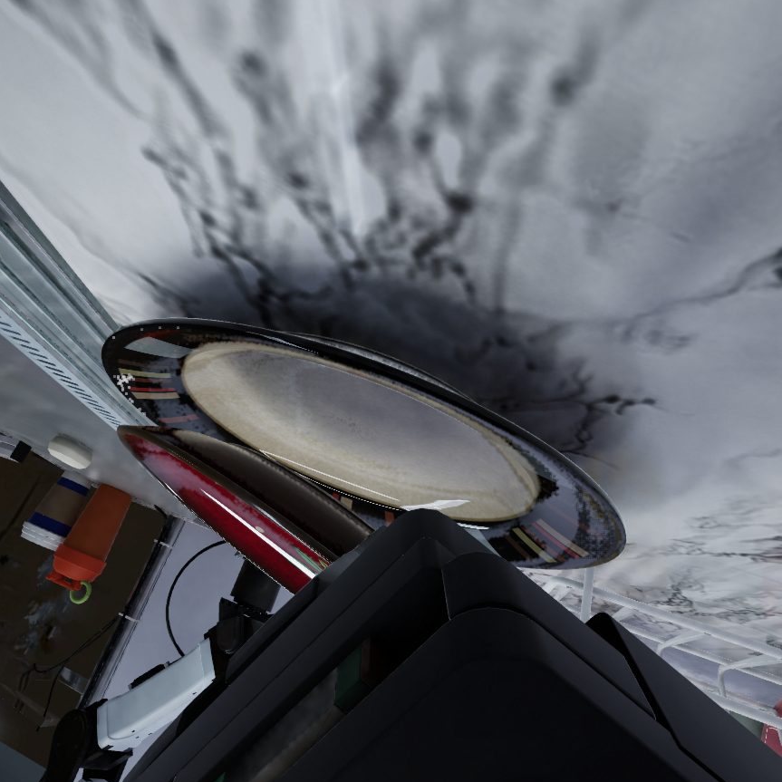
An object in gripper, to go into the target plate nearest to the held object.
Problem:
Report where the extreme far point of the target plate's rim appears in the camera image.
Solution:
(324, 513)
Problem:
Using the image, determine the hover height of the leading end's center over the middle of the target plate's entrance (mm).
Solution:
29.6 mm
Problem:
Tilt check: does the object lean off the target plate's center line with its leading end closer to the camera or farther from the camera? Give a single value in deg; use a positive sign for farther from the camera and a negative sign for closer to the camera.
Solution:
+1
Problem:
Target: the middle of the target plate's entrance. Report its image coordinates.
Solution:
(338, 470)
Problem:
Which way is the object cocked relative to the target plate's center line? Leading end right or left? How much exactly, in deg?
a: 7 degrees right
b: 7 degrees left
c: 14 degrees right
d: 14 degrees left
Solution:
c
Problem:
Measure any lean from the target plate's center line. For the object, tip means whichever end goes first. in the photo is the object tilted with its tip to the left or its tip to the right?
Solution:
right
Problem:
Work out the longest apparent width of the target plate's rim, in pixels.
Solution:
527 px
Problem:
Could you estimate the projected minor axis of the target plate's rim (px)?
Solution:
144 px
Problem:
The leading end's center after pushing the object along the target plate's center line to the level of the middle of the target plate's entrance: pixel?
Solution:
(352, 454)
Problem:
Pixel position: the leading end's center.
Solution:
(326, 528)
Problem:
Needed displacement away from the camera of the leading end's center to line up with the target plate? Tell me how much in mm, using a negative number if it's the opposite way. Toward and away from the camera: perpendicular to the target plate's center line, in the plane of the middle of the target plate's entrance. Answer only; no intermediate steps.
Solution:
+30.1
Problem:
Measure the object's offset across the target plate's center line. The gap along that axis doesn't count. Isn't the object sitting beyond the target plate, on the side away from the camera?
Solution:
No
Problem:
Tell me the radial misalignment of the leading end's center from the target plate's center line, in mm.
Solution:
30.3 mm
